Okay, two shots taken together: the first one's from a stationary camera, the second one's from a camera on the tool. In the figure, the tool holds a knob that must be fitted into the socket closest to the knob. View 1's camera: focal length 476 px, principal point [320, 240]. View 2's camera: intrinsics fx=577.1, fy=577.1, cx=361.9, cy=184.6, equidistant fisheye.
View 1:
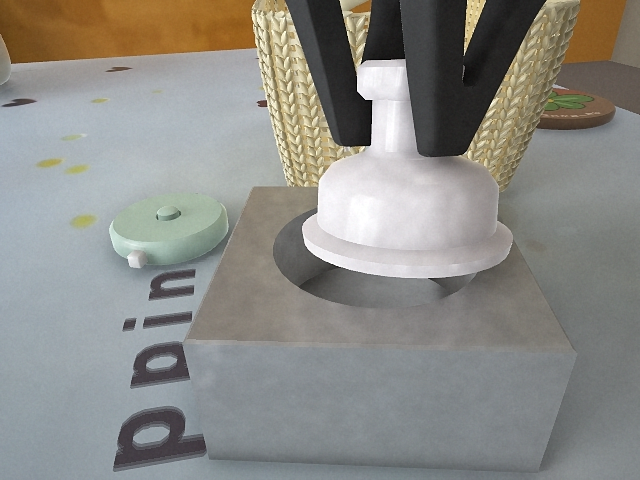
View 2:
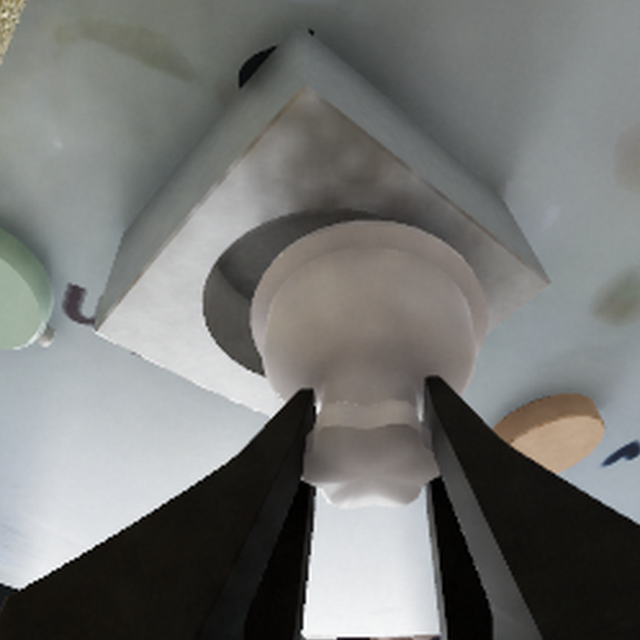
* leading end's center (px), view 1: [403, 237]
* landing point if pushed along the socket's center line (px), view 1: [402, 256]
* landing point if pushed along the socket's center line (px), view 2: [365, 304]
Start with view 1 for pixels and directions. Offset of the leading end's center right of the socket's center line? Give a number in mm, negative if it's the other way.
7.5
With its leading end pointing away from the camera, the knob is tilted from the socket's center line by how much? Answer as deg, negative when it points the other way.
-11.4
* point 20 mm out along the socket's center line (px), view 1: [377, 177]
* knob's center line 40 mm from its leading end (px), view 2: [369, 460]
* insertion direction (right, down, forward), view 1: [0.03, 0.86, 0.51]
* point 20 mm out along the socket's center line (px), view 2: [333, 376]
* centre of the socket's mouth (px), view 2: [325, 309]
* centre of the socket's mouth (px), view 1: [374, 243]
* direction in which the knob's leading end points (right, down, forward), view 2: [0.01, -0.41, 0.91]
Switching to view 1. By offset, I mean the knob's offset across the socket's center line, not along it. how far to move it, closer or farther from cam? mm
farther, 5.8 mm
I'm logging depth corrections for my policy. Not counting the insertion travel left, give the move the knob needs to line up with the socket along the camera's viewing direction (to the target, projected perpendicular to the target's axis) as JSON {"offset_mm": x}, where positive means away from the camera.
{"offset_mm": 5.8}
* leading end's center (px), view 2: [369, 321]
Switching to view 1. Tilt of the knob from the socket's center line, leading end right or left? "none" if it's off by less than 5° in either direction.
none
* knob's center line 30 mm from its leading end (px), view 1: [409, 120]
